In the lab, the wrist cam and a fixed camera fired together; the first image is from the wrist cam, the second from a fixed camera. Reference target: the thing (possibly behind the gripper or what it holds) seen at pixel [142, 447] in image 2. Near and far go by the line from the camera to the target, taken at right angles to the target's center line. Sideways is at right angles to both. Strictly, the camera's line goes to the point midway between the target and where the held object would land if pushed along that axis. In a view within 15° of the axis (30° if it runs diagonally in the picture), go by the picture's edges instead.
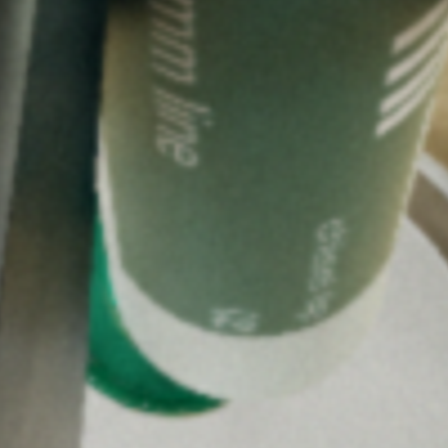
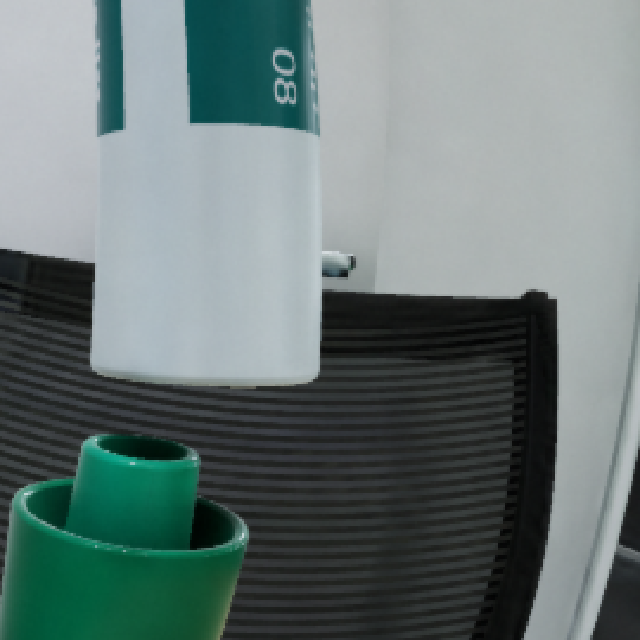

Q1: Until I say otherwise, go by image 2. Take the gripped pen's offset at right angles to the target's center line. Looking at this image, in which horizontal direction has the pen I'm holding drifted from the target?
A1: To the right.

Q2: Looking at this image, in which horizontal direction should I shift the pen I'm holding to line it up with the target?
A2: To the left.

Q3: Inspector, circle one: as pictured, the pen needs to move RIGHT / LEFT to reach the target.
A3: Left

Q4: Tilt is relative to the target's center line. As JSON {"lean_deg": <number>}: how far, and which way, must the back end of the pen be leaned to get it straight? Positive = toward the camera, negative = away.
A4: {"lean_deg": 4}

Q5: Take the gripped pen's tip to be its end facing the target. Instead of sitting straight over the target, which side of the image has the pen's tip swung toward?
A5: Right

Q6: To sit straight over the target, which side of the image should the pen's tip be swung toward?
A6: Left

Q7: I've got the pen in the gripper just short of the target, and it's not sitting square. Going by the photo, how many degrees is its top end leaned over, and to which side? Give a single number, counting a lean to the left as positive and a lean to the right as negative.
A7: 5°

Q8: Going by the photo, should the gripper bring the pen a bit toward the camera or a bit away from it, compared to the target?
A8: A bit toward the camera, 3.5 mm.

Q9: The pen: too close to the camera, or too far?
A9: Too far
